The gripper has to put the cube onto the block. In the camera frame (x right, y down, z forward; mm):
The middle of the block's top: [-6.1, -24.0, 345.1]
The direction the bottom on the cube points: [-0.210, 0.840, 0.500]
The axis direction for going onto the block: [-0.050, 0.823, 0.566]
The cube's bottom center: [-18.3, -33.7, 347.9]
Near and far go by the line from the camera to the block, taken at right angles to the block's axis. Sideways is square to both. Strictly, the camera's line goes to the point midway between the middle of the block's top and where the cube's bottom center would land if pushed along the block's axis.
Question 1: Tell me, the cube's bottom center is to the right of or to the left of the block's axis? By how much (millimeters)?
Left, 12 mm
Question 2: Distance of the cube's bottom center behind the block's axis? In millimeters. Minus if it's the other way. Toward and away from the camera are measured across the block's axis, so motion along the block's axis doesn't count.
8
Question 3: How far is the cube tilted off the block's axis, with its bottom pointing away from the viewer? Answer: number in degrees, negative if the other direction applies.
-4
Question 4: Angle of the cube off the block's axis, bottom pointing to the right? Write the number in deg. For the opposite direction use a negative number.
-9
